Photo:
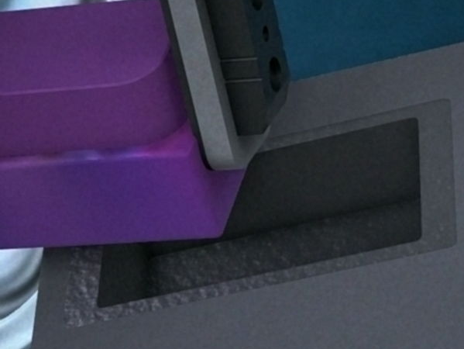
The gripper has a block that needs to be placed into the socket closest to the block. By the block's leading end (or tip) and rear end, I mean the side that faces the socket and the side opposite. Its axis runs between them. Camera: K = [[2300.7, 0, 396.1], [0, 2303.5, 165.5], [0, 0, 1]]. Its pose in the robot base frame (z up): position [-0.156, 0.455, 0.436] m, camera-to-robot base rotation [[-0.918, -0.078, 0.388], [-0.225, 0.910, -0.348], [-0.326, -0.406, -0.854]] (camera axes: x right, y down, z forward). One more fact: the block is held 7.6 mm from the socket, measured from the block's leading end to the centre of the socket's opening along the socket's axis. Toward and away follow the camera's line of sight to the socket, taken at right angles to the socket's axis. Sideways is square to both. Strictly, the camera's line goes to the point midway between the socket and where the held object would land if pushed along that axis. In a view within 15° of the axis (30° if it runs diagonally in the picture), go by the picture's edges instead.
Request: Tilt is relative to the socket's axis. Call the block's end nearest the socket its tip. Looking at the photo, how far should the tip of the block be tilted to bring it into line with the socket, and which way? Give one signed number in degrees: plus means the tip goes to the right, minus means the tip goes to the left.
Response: 3°

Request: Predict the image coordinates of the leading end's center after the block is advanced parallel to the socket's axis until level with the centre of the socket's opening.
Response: (110, 218)

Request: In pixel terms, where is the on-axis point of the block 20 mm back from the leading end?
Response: (59, 114)

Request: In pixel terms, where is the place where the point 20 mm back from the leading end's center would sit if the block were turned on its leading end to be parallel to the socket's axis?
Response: (56, 121)

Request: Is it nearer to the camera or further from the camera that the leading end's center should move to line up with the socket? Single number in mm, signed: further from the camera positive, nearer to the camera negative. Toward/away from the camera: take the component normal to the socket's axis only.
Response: -18.0

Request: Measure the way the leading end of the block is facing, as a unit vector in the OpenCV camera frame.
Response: [0.26, 0.74, 0.62]

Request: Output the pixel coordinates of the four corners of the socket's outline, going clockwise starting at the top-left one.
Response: (109, 185), (418, 116), (422, 239), (96, 309)

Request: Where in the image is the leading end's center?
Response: (96, 193)

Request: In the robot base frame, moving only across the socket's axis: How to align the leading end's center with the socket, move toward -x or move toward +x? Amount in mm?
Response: 31.2 mm -x

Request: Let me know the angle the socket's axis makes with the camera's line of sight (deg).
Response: 47

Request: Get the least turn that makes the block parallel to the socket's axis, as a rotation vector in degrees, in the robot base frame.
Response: [-5, -1, 0]

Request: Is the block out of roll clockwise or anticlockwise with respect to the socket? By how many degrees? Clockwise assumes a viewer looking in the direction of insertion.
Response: 11 degrees clockwise

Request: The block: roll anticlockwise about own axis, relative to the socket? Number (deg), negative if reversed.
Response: -11

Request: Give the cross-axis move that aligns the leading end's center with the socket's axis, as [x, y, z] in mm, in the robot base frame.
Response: [-31.2, -4.4, 0.2]

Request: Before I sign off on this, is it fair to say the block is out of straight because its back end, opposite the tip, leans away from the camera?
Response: Yes

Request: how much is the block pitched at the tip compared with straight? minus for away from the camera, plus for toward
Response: +4°
